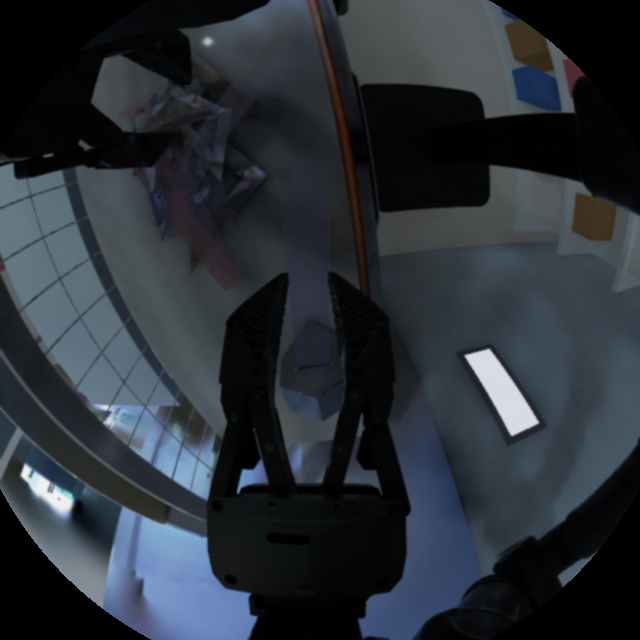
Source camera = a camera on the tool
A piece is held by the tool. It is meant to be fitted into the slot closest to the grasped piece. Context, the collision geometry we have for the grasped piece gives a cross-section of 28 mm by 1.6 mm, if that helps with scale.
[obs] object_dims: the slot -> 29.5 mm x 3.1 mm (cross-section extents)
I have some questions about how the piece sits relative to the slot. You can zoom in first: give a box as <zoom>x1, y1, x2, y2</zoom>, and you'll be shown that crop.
<zoom>270, 280, 390, 400</zoom>
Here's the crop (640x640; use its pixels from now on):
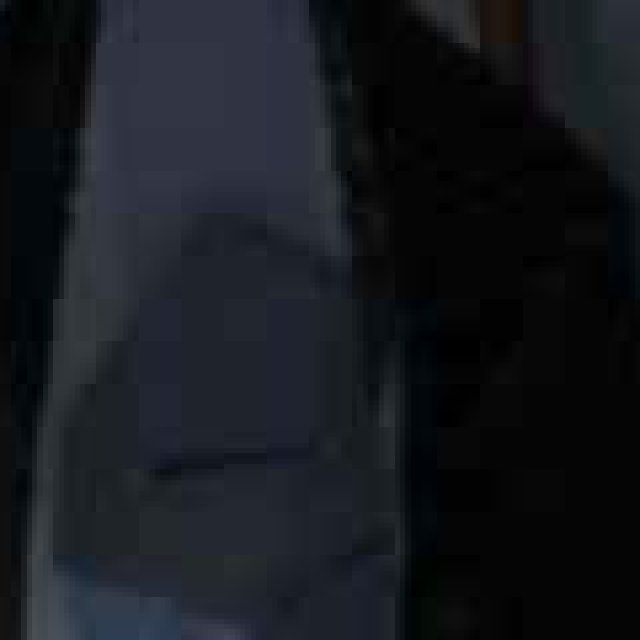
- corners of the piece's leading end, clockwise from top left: (143, 451), (310, 442), (311, 449), (143, 458)
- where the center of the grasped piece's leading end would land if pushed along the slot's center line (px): (230, 461)
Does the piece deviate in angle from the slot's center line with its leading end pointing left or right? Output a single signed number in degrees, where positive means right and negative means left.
-7
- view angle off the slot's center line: 46°
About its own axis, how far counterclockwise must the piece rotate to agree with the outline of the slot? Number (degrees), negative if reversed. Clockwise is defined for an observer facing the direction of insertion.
1
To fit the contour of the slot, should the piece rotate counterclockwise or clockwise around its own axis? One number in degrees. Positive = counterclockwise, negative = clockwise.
1
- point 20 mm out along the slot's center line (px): (210, 371)
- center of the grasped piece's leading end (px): (227, 451)
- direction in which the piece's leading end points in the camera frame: [0.01, 0.78, 0.62]
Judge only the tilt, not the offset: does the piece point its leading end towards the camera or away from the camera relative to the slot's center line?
away
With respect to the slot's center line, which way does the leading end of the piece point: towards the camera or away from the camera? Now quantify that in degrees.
away, 5°
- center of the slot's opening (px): (232, 459)
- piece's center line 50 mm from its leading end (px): (215, 215)
